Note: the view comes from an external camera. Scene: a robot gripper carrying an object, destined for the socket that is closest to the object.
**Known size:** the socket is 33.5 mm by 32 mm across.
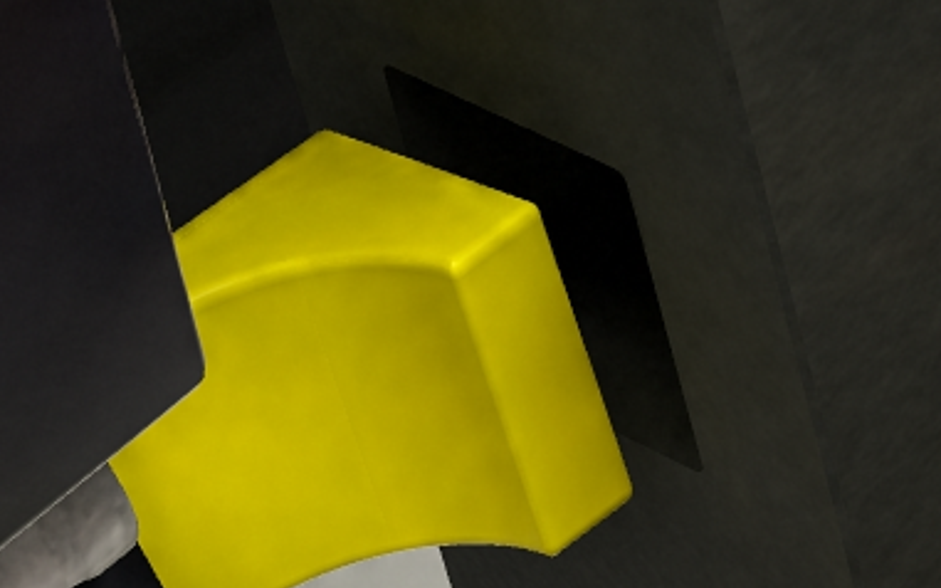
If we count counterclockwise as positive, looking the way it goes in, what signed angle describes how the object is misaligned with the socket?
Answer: 5°

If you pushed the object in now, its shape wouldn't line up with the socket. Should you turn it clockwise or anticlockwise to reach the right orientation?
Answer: Turn it clockwise.

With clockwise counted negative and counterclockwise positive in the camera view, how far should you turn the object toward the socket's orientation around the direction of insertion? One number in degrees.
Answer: -5°
